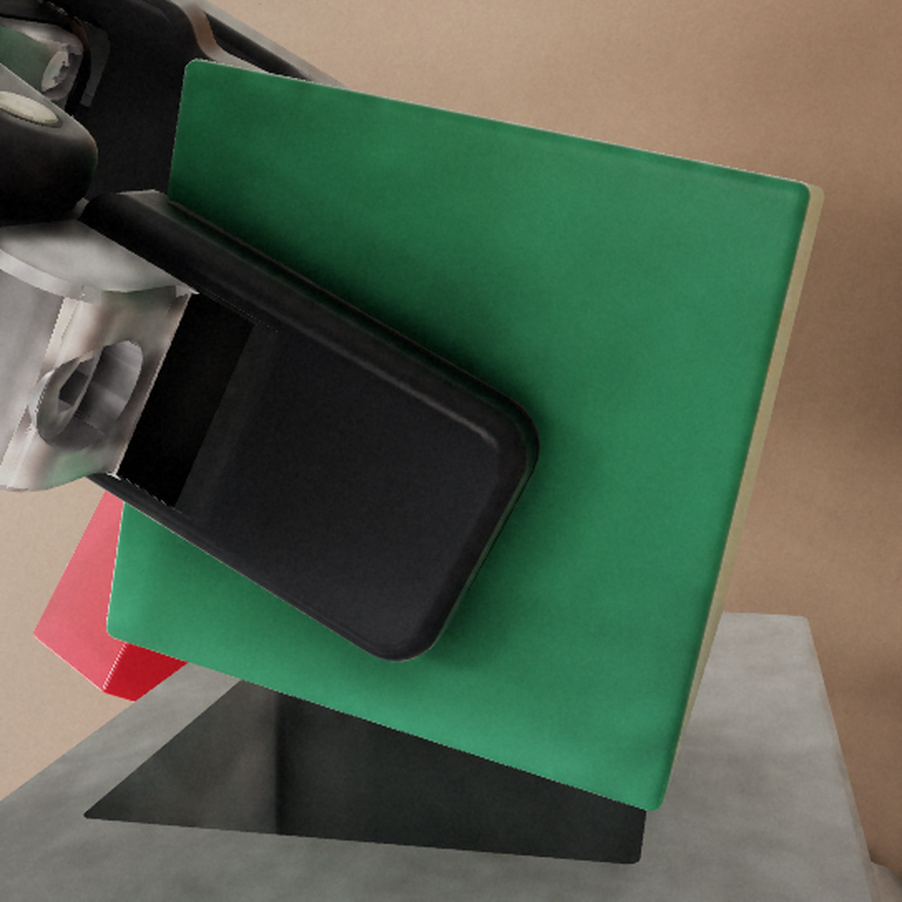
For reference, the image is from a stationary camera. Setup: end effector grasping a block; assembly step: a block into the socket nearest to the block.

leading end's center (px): (457, 622)
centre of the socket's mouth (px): (418, 733)
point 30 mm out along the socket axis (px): (420, 455)
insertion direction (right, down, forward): [-0.01, 1.00, 0.08]
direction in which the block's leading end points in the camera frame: [-0.20, 0.96, 0.19]
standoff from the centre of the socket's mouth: 15.0 mm
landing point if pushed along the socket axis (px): (456, 771)
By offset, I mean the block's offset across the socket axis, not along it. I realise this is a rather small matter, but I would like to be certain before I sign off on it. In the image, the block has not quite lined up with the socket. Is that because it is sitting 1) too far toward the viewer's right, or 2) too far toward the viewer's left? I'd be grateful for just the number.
1
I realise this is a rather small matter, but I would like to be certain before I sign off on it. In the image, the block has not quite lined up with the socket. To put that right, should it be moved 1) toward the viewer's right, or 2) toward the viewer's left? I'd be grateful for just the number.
2
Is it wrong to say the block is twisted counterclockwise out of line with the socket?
Yes
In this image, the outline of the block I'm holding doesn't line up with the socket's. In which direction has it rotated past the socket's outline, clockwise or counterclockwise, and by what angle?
Clockwise, 5.5°.
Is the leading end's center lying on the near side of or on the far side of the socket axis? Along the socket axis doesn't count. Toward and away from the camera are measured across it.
near side
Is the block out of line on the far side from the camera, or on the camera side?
On the camera side, 10.2 mm.
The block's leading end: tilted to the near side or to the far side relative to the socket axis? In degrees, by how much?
far side, 7.2 degrees
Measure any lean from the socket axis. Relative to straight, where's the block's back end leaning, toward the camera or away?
It's leaning toward the camera.
